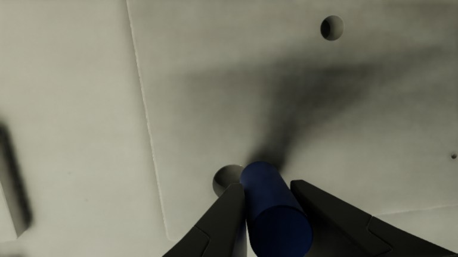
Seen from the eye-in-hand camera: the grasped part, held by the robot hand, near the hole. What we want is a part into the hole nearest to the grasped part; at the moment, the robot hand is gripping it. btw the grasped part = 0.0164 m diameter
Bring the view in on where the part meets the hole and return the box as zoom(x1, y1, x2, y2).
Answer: zoom(200, 77, 380, 257)
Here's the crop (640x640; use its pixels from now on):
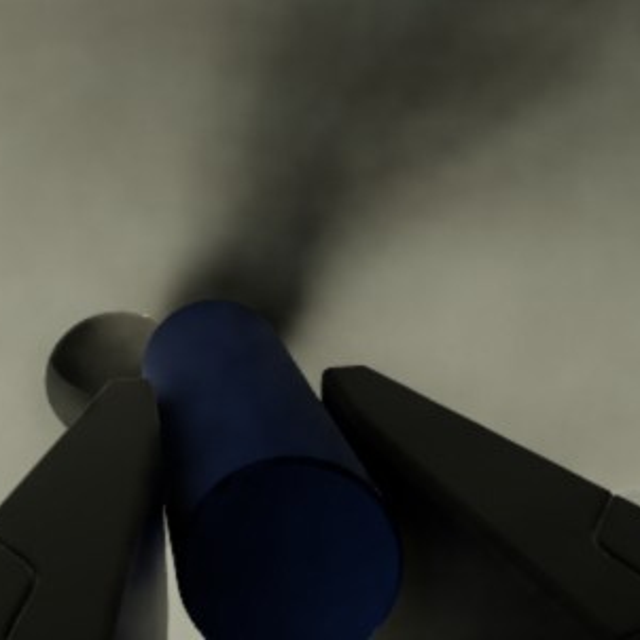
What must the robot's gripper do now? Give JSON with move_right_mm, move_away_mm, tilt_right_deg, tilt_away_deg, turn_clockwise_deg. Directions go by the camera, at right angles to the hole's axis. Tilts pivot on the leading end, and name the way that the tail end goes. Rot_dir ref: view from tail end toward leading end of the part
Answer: {"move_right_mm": -11.0, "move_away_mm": 0.1, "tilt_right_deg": 1, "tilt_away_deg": 8, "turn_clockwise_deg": 0}
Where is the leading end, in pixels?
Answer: [213, 368]
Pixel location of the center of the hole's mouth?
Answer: [117, 379]
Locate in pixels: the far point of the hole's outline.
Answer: [136, 441]
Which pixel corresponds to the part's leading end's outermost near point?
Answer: [194, 301]
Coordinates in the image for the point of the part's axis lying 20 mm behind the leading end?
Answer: [237, 428]
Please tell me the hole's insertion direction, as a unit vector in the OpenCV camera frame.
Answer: [-0.07, -0.25, 0.97]
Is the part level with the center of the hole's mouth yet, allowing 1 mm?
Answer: no
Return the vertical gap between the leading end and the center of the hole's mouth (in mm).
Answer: 4.7
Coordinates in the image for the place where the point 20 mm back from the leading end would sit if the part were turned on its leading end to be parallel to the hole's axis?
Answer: [247, 452]
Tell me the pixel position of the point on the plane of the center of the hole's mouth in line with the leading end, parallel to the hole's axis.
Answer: [207, 352]
